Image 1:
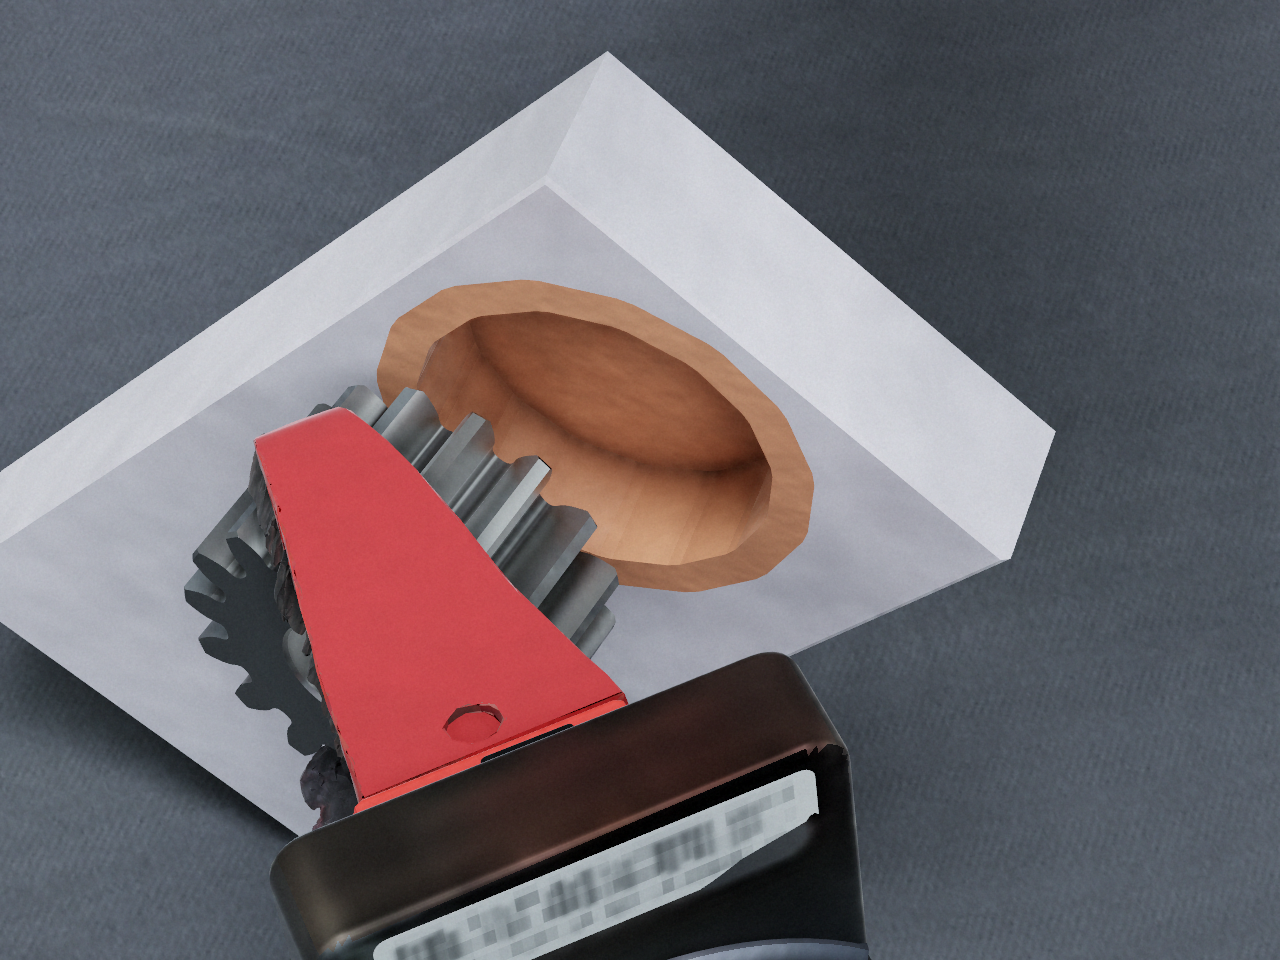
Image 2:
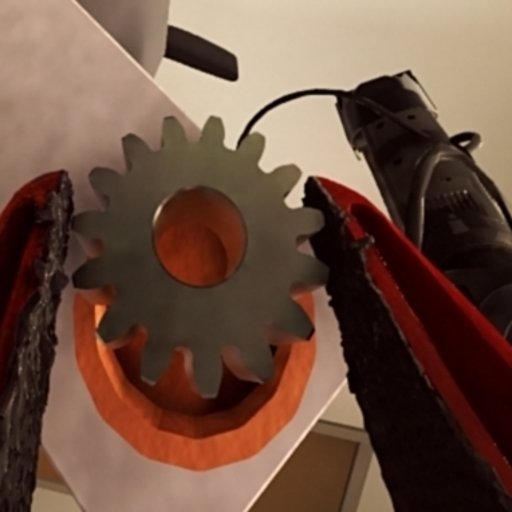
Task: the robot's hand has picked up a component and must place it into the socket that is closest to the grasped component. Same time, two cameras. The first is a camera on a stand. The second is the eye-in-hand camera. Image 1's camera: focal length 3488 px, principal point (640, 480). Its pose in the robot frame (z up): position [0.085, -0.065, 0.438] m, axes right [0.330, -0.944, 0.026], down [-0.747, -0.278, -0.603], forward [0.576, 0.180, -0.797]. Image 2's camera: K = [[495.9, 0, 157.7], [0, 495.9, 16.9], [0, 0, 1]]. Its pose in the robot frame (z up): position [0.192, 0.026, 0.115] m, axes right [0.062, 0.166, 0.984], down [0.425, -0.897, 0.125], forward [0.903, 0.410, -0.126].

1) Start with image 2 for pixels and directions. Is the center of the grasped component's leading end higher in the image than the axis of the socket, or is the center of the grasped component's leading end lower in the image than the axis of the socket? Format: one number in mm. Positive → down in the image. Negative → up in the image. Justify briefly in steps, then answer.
Leading end at (190, 260), socket at (192, 314)
Gap along the axis ≈ 14.8 mm
Pushed straight in, it lands at (190, 259)
Its miss has a component of 54.5 px up in the image
Scale that way ≈ 5.0 px/mm
Offset = 54.5 / 5.0 = 10.9 mm
Final answer: -10.9

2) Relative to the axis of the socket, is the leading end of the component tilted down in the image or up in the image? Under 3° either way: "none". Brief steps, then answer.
Leading end at (190, 260)
20 mm back along its center line: (197, 240)
If it were straight, that would be at (190, 262)
The difference has a component of 22.2 px up in the image
At about 6.49 px/mm, that's 22.2 / 6.49 = 3.4 mm
Its tail end leans asin(3.4 / 20) = 10° that way, so its leading end points down in the image
Final answer: Down

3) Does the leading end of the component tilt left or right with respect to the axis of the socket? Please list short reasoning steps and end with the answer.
Leading end at (190, 260)
20 mm back along its center line: (197, 240)
If it were straight, that would be at (190, 262)
The difference has a component of 7.5 px right
At about 5.88 px/mm, that's 7.5 / 5.88 = 1.3 mm
Its tail end leans asin(1.3 / 20) = 4° that way, so its leading end points left
Final answer: Left

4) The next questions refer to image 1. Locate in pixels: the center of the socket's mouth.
(593, 442)

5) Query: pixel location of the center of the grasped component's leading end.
(461, 522)

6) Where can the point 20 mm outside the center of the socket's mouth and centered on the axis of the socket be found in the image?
(533, 573)

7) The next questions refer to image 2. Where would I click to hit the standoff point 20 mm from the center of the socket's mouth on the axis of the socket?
(192, 326)

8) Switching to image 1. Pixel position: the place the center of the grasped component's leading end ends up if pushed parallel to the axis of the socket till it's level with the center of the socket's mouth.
(506, 427)

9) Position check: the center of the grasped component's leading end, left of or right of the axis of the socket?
Left

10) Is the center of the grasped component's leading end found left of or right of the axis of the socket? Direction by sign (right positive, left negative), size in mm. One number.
-9.9
